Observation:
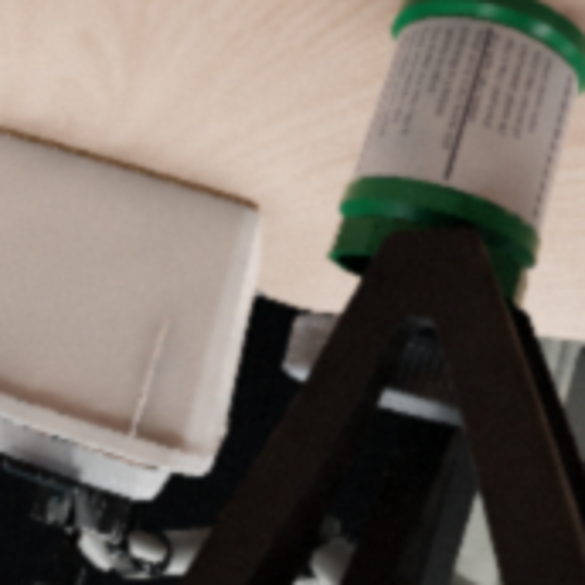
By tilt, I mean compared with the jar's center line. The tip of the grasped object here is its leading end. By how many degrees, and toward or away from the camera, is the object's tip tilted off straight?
4 degrees, away from the camera.
